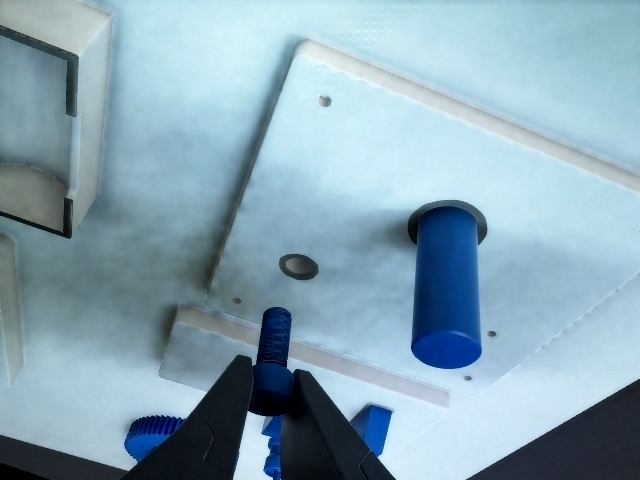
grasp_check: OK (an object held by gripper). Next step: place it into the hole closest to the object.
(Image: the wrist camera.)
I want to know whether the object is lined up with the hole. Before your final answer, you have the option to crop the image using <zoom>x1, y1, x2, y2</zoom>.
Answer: <zoom>200, 160, 470, 430</zoom>
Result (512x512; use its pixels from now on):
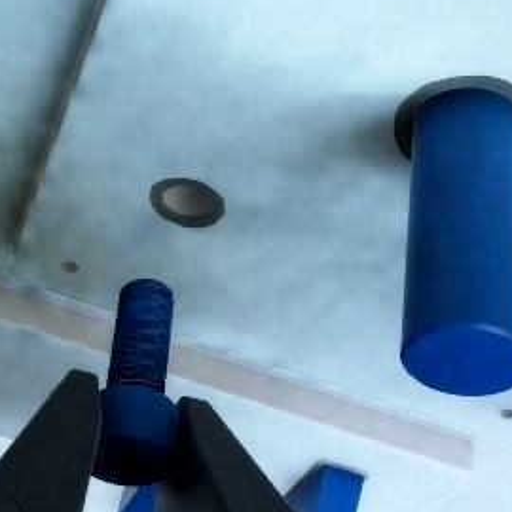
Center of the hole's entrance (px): [187, 203]
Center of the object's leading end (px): [147, 296]
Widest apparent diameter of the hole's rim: 53 px
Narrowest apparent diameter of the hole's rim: 33 px
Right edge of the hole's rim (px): [212, 209]
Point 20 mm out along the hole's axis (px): [164, 300]
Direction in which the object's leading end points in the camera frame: [0.05, -0.68, 0.73]

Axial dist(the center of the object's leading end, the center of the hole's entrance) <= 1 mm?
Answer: No
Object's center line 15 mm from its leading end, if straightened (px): [125, 382]
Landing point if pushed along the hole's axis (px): [175, 184]

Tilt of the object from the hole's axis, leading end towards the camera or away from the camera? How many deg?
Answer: 5° away

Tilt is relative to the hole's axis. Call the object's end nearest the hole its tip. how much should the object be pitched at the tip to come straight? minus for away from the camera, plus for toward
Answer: +5°

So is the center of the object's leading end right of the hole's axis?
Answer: No

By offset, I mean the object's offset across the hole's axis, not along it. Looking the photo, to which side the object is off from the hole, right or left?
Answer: Left

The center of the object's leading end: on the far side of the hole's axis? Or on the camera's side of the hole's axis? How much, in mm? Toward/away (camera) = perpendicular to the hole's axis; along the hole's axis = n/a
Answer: 4.0 mm to the camera's side

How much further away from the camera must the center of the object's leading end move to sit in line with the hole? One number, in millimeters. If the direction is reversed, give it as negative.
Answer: 4.0

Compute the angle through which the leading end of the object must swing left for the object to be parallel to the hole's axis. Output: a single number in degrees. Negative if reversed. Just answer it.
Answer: -5

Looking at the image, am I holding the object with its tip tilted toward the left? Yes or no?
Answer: Yes
